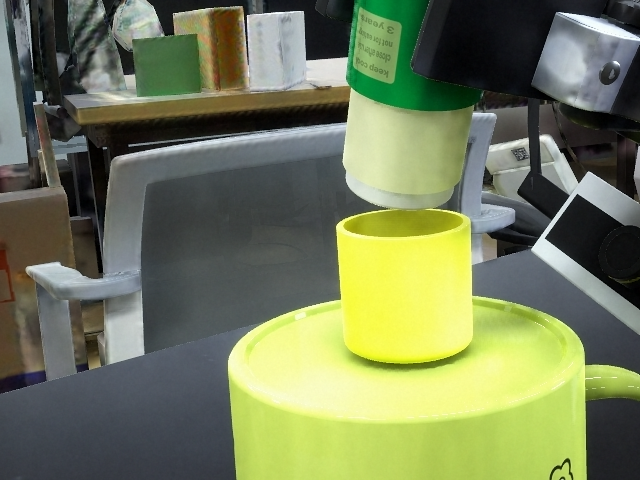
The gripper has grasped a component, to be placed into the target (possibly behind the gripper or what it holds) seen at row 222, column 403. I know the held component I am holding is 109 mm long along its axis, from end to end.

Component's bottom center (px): (398, 186)
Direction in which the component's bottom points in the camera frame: [-0.09, 0.86, 0.50]
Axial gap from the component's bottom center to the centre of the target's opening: 8.7 mm
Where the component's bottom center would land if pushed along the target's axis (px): (400, 222)
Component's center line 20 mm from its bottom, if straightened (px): (395, 98)

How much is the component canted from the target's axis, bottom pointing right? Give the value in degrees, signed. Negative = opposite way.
-10

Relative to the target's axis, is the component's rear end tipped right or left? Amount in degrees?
10° right

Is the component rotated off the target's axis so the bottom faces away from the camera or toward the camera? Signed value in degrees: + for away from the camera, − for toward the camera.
16

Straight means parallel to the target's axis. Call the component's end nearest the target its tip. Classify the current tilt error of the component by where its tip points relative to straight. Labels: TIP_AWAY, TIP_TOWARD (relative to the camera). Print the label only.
TIP_AWAY
